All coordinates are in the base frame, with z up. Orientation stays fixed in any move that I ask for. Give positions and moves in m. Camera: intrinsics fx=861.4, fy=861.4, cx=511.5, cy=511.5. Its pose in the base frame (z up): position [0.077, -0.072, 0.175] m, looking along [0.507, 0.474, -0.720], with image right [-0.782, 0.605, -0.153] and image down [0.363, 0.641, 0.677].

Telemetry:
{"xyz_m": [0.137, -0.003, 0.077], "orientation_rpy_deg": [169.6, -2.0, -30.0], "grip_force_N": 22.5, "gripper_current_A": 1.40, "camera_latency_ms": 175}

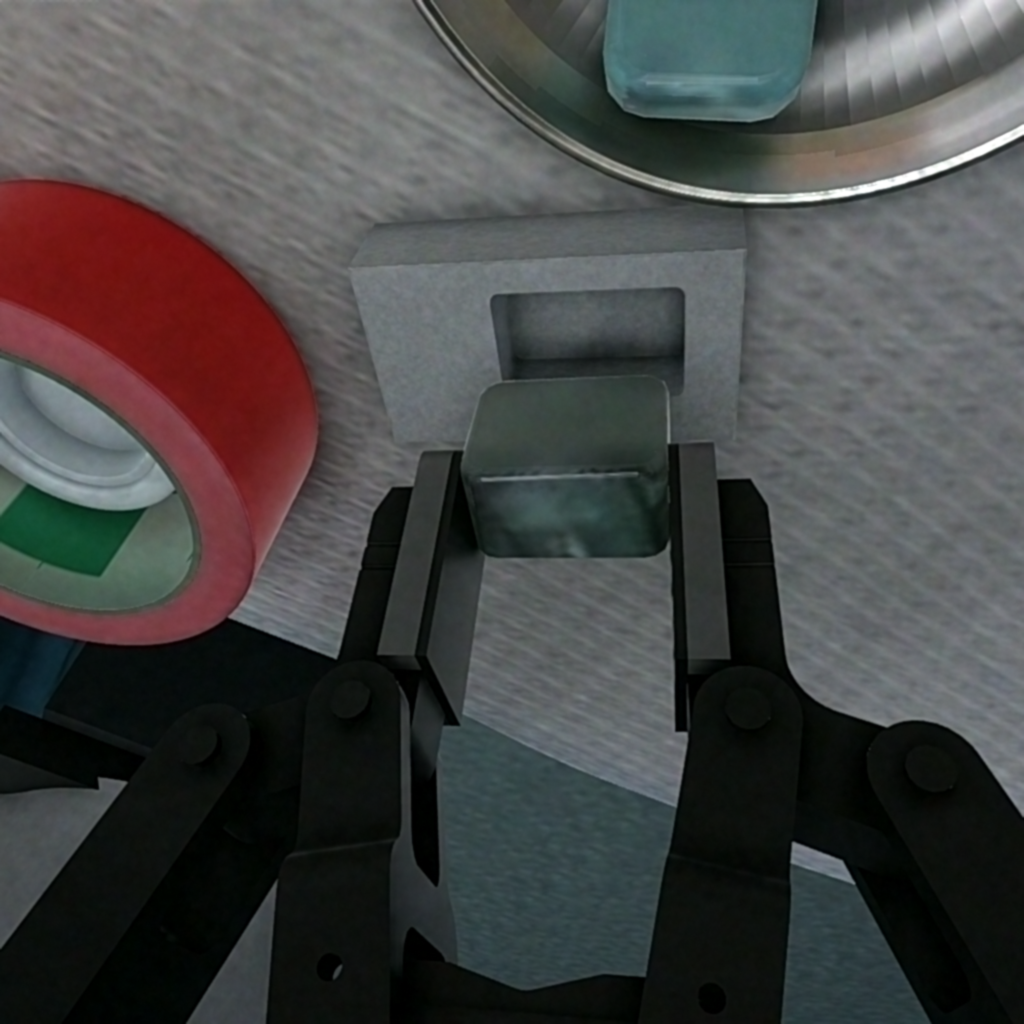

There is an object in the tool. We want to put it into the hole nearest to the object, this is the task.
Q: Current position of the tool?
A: [0.137, -0.003, 0.077]
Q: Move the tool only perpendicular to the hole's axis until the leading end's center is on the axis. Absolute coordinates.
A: [0.139, -0.002, 0.077]
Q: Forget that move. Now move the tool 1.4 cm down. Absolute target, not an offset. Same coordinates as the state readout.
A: [0.137, -0.003, 0.063]
